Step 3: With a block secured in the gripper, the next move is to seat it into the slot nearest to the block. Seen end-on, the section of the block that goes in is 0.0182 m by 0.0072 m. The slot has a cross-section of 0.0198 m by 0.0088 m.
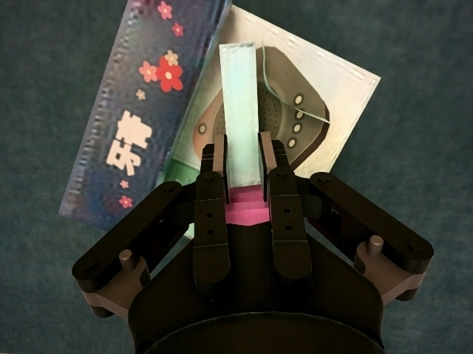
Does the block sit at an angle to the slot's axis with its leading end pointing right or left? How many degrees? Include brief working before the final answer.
Leading end at [245, 184]
50 mm back along its center line: [239, 100]
If it were straight, that would be at [240, 99]
The difference has a component of 0.5 px left
At about 1.8 px/mm, that's 0.5 / 1.8 = 0.3 mm
Its rear end leans asin(0.3 / 50) = 0° that way
Final answer: 0 degrees

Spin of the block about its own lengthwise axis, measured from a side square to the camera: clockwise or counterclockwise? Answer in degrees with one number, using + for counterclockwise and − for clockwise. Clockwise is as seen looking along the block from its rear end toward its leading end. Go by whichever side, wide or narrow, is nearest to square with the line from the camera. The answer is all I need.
2

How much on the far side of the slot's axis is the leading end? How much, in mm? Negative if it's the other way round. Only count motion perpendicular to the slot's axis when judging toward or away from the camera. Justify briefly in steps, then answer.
Leading end at [245, 184], slot at [247, 199]
Gap along the axis ≈ 6.9 mm
Pushed straight in, it lands at [245, 195]
Its miss has a component of 4.0 px to the far side
Scale that way ≈ 0.56 px/mm
Offset = 4.0 / 0.56 = 7.1 mm
Final answer: 7.1

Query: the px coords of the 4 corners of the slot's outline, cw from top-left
[230, 198], [263, 195], [264, 200], [230, 203]

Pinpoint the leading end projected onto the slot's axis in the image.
[246, 188]
